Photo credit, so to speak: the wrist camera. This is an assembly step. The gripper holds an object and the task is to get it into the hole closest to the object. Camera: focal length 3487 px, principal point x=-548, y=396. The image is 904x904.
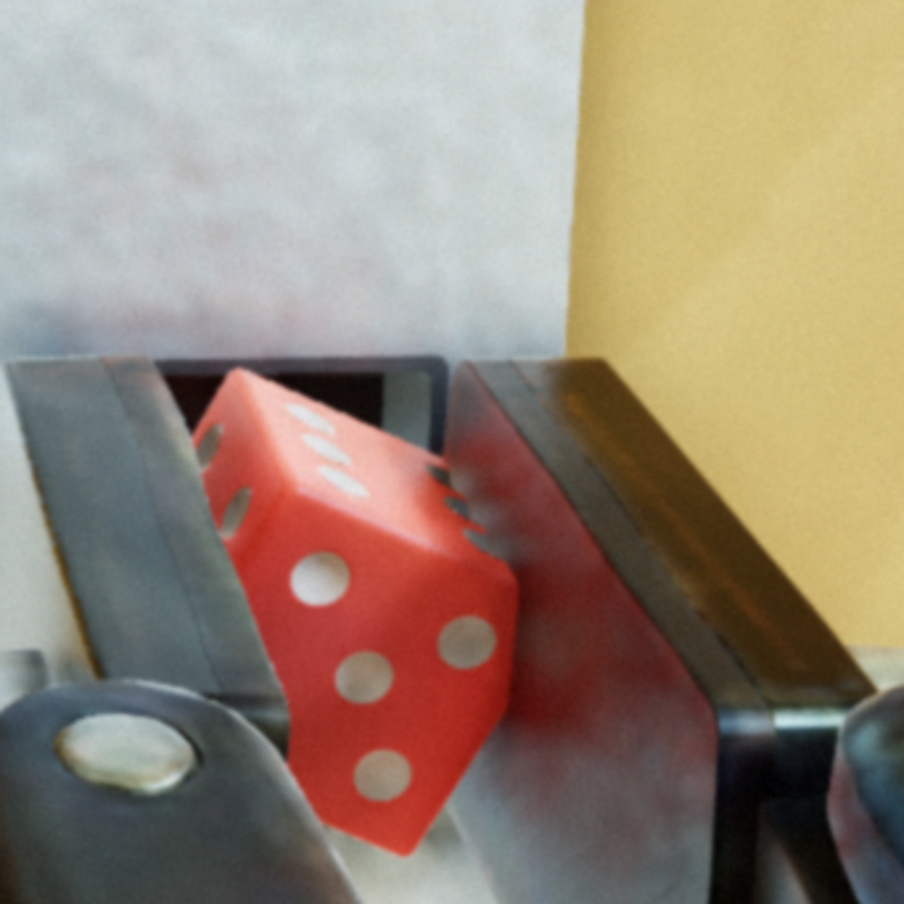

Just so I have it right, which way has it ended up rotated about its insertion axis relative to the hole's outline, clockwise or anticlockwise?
Clockwise

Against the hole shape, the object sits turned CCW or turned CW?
CW

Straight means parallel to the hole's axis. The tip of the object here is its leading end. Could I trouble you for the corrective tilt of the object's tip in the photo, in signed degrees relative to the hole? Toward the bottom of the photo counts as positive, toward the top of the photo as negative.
+8.7°

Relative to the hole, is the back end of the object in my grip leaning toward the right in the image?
No

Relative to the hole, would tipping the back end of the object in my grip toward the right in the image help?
Yes

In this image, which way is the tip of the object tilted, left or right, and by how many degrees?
Right, 1.7 degrees

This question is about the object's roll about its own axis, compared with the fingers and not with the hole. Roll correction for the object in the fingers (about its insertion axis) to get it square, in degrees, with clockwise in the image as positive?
-25.9°

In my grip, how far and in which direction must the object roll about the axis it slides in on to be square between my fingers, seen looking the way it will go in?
25.9° counterclockwise
